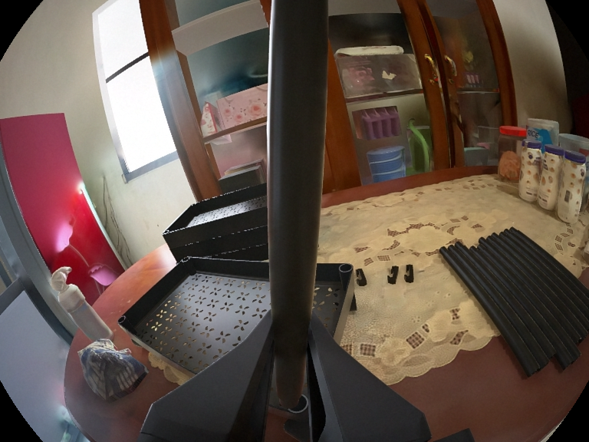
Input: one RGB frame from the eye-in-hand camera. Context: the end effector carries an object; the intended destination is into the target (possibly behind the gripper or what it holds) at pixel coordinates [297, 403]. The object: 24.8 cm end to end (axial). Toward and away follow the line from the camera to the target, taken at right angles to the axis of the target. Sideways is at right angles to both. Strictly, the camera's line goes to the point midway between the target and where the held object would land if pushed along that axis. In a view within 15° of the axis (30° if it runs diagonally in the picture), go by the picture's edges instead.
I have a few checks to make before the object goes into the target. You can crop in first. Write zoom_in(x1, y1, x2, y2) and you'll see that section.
zoom_in(230, 342, 330, 442)
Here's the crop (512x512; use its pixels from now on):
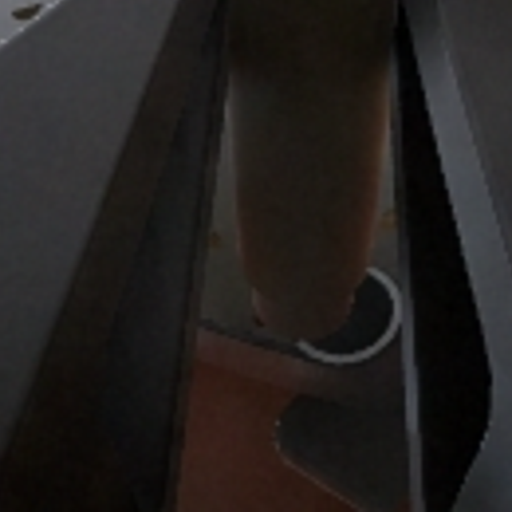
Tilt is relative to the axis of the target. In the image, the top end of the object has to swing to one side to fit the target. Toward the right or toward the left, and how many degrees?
Toward the left, 14°
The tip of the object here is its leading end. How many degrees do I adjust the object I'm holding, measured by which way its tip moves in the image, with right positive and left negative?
14°
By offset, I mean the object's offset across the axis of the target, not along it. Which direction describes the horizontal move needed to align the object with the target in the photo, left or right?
Right
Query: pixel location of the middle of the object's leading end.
(303, 300)
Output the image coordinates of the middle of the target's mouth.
(344, 312)
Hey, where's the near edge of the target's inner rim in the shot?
(370, 344)
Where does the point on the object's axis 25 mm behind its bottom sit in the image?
(305, 230)
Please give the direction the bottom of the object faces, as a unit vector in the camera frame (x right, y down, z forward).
[-0.03, 0.92, 0.39]
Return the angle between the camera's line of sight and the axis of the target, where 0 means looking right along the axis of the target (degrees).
24
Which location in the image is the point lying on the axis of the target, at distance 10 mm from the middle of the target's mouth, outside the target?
(327, 290)
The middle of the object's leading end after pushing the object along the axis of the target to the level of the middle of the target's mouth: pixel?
(323, 325)
